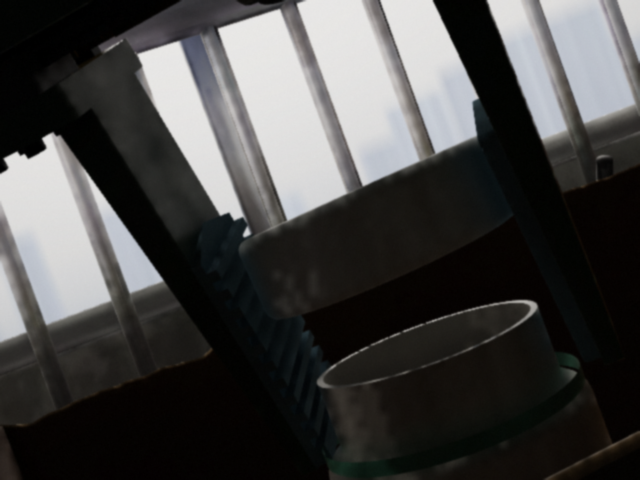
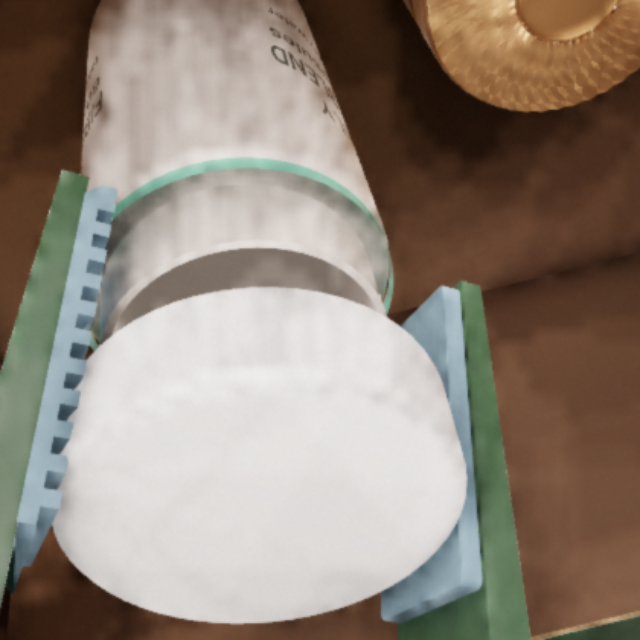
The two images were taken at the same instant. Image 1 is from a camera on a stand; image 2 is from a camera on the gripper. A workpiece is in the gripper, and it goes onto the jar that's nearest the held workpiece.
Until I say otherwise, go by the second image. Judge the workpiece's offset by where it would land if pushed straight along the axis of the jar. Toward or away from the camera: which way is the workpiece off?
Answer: Toward the camera
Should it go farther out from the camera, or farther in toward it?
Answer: Farther out from the camera, 1.9 mm.
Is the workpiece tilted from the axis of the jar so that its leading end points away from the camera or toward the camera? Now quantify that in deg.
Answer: Away, 1°
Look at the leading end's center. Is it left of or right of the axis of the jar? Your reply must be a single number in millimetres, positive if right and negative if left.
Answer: -0.1
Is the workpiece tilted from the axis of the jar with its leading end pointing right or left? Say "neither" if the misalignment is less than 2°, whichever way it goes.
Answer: Right
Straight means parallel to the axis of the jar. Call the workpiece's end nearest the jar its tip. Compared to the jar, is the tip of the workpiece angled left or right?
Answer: Right.
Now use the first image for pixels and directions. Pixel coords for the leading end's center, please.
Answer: (393, 265)
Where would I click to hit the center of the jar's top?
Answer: (425, 342)
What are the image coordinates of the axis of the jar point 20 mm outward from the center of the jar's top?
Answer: (387, 241)
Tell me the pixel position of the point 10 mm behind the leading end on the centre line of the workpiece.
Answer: (371, 216)
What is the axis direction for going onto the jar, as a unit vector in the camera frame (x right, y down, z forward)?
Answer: [0.35, 0.94, 0.03]
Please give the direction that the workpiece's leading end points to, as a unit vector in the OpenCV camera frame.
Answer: [0.41, 0.91, 0.03]
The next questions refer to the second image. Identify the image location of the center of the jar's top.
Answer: (248, 356)
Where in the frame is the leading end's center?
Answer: (258, 425)
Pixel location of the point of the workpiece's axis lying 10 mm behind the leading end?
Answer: (262, 485)
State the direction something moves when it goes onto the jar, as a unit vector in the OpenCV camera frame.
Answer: [-0.17, -0.68, 0.72]
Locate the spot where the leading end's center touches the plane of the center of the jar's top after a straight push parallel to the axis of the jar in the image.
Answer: (246, 347)
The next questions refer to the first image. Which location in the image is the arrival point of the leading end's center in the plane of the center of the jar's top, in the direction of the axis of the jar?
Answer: (421, 341)
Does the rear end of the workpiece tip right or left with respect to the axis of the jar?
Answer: Left
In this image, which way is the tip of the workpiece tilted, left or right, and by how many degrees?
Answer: Right, 4 degrees
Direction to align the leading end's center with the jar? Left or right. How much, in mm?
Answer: Right, 0.6 mm
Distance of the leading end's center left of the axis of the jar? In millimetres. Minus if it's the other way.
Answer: 0.6
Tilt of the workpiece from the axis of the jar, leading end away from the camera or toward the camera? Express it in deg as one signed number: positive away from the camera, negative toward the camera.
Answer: 0
